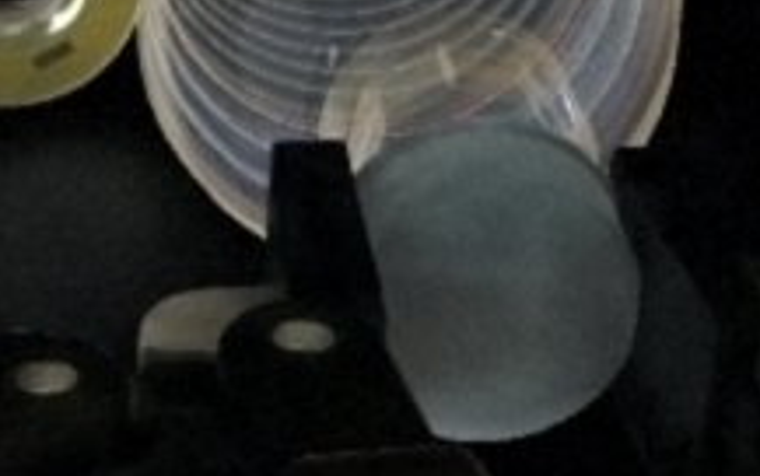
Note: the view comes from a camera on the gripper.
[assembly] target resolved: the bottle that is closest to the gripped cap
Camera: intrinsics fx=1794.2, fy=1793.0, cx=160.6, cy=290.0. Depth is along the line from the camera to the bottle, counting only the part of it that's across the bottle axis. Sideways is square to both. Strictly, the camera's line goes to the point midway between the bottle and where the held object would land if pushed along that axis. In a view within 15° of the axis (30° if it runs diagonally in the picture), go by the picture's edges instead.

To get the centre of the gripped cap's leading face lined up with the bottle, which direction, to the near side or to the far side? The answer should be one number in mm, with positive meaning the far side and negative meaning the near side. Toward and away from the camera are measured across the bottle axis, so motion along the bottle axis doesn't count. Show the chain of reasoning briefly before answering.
Leading end at (472, 257), bottle at (466, 184)
Gap along the axis ≈ 2.8 mm
Pushed straight on, it lands at (468, 244)
Its miss has a component of 57.6 px to the far side
Scale that way ≈ 9.36 px/mm
Offset = 57.6 / 9.36 = 6.2 mm
So: -6.2
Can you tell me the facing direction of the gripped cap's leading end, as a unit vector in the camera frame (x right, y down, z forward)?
[0.00, -0.47, 0.88]
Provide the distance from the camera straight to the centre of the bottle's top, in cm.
17.3 cm
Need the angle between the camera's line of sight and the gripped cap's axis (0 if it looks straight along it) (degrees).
28
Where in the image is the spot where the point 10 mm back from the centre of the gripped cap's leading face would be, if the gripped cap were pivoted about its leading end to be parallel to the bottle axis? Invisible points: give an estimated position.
(488, 307)
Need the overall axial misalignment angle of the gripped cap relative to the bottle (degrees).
0
